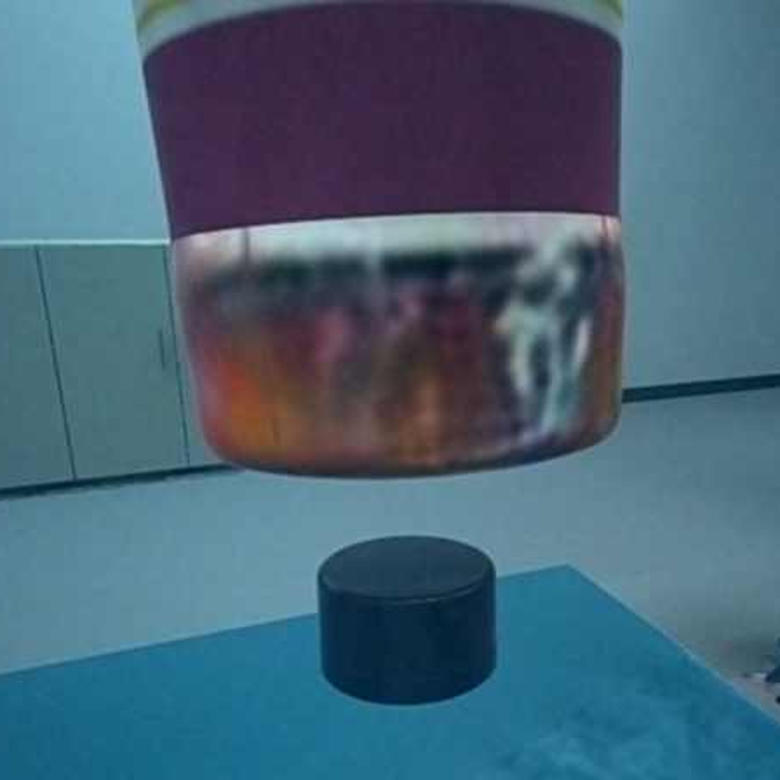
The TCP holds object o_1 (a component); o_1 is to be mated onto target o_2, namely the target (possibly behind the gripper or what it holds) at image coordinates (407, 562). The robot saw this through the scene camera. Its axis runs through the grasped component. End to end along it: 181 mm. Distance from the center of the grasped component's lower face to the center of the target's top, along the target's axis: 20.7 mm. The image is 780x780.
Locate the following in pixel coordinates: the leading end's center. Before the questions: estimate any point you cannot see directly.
(417, 448)
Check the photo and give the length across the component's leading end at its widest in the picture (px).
384
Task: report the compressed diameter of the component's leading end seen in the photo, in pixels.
64
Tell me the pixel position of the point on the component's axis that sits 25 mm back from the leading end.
(405, 281)
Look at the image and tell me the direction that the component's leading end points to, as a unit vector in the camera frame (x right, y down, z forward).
[0.05, 0.96, 0.29]
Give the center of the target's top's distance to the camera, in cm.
14.7 cm
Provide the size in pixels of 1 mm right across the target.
5.9
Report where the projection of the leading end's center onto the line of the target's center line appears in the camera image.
(404, 442)
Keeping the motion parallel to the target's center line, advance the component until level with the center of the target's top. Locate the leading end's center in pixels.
(419, 570)
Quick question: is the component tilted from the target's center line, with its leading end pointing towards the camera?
yes
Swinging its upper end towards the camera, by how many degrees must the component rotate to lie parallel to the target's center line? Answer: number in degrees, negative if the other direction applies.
5
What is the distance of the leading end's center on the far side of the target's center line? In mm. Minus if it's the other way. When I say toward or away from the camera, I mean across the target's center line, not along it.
-3.6
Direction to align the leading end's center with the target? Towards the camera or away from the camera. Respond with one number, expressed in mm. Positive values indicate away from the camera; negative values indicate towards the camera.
3.6
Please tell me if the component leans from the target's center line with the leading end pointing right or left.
right
